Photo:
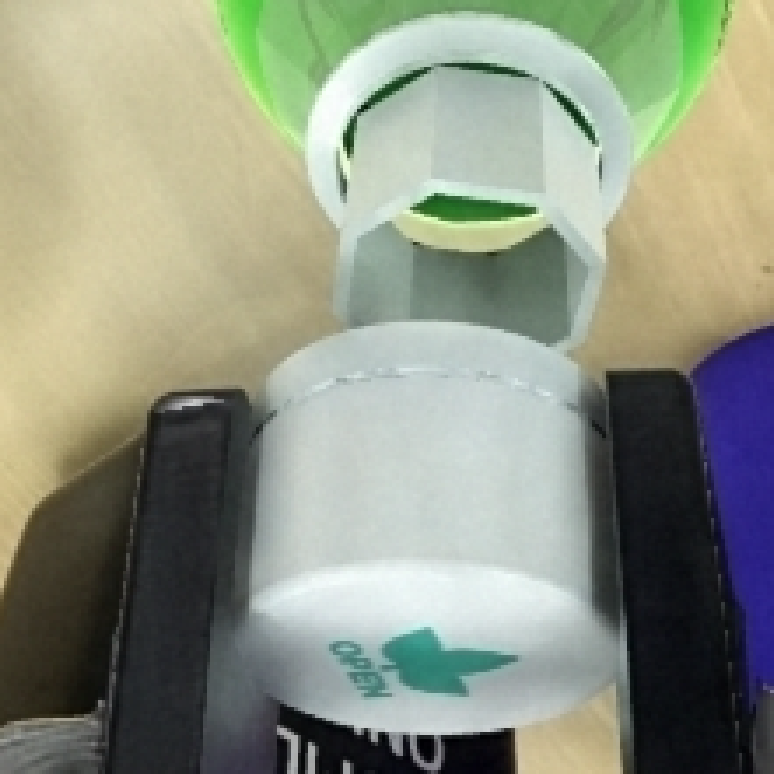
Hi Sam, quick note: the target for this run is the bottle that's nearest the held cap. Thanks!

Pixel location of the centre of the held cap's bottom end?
[433, 433]
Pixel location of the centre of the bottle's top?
[465, 288]
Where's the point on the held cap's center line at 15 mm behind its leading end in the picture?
[429, 597]
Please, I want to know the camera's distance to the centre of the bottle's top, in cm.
11.7 cm
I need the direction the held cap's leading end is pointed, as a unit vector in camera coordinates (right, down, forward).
[-0.01, -0.73, 0.68]
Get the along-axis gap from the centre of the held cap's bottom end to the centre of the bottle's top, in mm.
13.9
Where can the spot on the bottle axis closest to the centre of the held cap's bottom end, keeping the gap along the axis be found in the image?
[462, 406]
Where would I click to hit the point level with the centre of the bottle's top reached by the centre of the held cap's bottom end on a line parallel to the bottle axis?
[438, 315]
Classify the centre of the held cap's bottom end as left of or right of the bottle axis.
left
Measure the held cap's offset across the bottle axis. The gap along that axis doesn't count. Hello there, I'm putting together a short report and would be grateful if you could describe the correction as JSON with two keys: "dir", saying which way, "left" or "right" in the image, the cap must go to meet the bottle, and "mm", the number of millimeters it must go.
{"dir": "right", "mm": 2.3}
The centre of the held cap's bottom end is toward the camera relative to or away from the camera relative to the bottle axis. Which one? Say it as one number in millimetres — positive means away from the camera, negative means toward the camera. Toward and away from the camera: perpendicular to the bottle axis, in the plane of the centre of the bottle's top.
3.4
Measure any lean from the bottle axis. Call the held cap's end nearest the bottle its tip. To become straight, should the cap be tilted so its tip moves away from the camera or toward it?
It should be tilted so its tip moves away from the camera.
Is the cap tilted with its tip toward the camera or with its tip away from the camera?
It's tilted 7° with its tip toward the camera.
